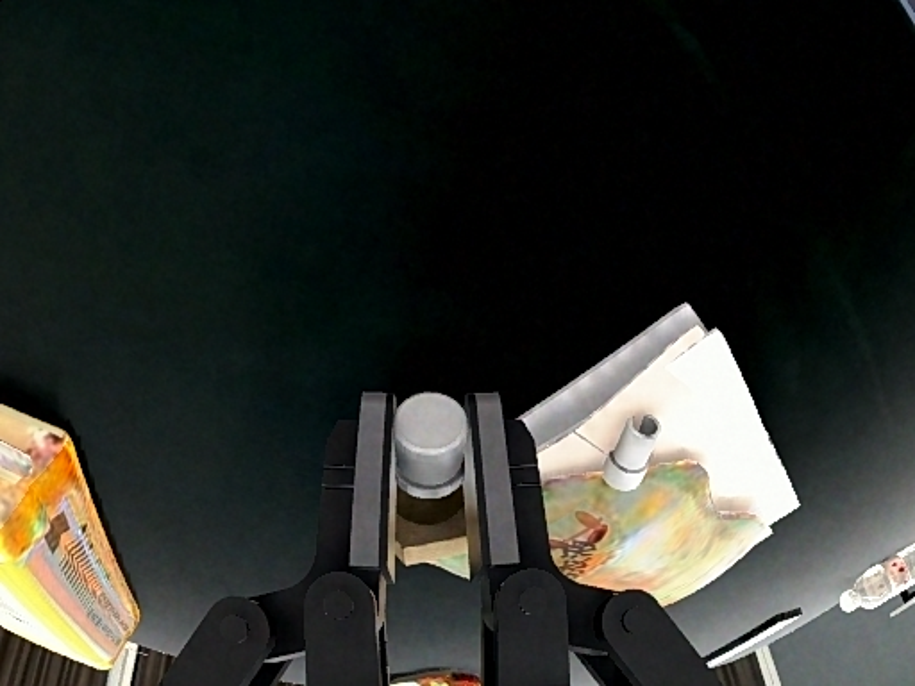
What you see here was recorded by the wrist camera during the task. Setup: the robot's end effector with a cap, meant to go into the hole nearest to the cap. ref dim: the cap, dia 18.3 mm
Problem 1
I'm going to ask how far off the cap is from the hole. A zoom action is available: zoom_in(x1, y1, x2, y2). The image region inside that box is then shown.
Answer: zoom_in(340, 390, 530, 580)
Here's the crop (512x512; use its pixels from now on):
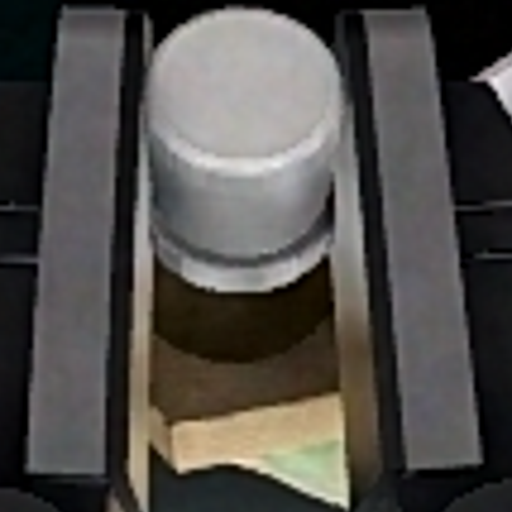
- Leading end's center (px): (239, 199)
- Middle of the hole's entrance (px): (232, 255)
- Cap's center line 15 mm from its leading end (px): (242, 111)
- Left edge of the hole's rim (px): (119, 246)
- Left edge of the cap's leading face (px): (134, 192)
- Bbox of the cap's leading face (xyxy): [134, 110, 343, 294]
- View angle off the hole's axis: 19.1°
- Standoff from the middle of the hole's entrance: 14.2 mm
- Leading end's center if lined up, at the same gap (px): (235, 203)
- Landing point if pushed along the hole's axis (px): (235, 252)
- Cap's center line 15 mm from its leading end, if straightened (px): (244, 128)

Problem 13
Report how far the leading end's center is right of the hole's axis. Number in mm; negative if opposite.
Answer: 0.3

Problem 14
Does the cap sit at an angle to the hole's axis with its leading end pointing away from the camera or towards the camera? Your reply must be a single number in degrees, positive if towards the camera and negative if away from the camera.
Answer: 5.7

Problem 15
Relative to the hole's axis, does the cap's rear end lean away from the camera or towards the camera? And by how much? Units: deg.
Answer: Away, 5.7°
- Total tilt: 5.7°
